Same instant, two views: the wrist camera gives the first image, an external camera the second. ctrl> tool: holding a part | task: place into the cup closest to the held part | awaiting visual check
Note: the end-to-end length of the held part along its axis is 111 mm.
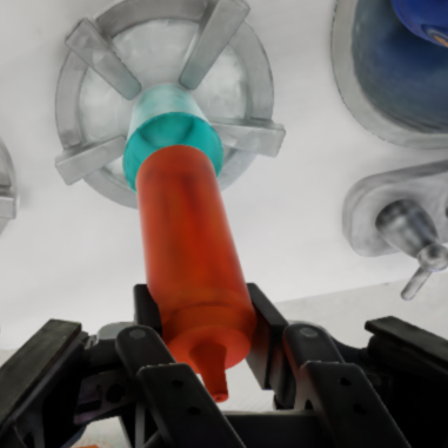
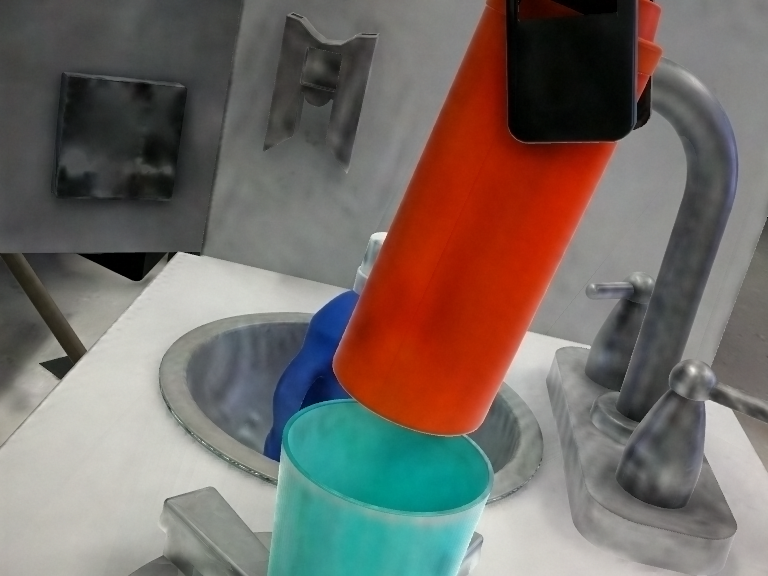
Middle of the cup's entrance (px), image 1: (172, 163)
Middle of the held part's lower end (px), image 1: (174, 178)
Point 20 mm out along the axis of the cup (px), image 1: (175, 181)
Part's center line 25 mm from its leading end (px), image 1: (181, 212)
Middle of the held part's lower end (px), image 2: (406, 391)
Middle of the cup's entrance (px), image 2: (389, 451)
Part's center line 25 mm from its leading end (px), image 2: (449, 292)
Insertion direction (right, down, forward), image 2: [-0.21, 0.91, 0.34]
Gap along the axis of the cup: 16 mm
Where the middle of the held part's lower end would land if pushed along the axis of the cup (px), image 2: (391, 452)
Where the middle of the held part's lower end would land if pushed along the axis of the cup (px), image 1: (172, 164)
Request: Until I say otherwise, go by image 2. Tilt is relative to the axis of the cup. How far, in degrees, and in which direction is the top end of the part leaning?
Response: 8° to the right
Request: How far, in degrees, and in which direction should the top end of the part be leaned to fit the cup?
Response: 8° to the left
